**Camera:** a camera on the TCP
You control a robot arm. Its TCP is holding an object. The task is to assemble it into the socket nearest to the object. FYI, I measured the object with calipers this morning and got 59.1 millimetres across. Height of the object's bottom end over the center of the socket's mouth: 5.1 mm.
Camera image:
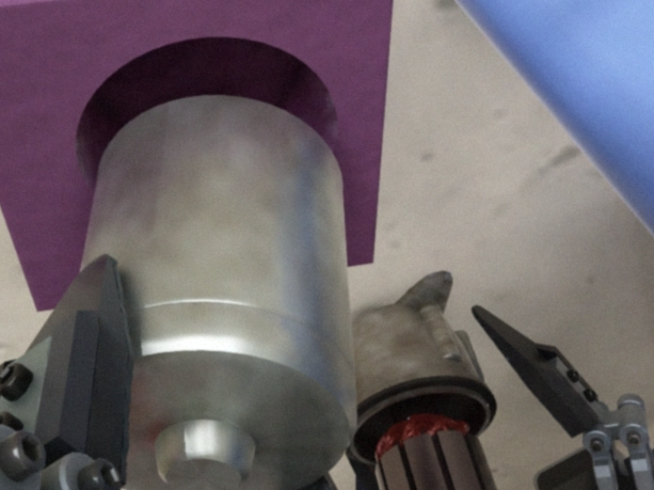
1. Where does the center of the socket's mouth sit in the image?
(209, 145)
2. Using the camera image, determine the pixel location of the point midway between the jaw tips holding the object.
(205, 356)
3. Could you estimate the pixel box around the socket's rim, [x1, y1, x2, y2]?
[75, 36, 337, 234]
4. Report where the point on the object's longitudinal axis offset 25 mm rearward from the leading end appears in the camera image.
(215, 268)
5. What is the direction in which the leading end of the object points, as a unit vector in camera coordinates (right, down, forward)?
[0.00, -0.71, 0.71]
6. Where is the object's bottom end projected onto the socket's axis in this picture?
(211, 159)
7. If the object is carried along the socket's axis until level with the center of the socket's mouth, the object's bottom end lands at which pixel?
(218, 176)
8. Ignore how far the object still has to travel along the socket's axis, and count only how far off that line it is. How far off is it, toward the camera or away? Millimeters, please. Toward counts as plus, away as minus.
-11 mm
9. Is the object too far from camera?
Yes
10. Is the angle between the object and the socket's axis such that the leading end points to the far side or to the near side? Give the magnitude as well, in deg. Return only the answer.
2 degrees to the far side
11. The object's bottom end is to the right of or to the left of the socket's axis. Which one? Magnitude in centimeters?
0.1 cm right
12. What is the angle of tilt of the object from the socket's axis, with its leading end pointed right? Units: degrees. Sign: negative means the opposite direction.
+9
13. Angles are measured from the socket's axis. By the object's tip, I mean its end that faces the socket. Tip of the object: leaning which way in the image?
Right
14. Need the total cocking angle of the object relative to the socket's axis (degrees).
9
